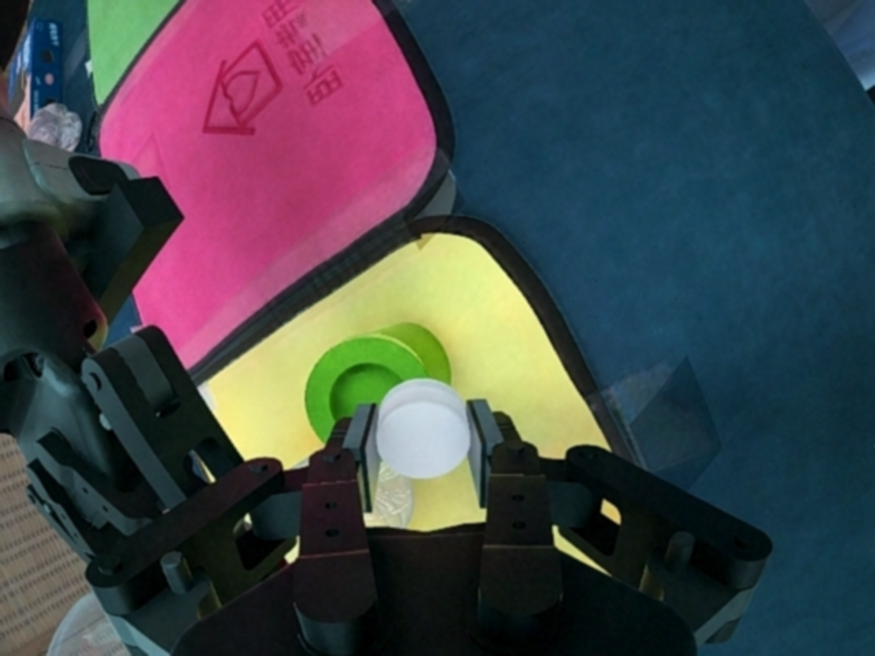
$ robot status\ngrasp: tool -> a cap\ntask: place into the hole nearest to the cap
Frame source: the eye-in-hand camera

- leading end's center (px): (422, 417)
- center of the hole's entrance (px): (369, 402)
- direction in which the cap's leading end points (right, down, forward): [-0.05, -0.34, 0.94]
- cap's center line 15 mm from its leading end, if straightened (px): (426, 429)
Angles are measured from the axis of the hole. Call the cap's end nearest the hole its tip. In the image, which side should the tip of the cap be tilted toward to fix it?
Left
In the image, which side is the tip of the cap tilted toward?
Right
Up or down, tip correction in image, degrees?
Down 15.4°
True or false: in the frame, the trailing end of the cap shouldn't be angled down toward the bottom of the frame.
True
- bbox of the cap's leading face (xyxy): [378, 378, 466, 452]
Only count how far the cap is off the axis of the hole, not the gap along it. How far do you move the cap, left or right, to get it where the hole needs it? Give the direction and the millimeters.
20.3 mm left
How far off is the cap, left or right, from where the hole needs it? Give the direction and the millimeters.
20.3 mm right
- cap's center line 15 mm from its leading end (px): (423, 440)
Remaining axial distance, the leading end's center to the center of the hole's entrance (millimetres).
Unclear when looking along the axis: roughly 11 to 31 mm. A look from the side would settle it.
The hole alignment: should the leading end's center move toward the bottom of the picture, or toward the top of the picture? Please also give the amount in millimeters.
down, 0.4 mm
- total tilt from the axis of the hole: 15.8 deg
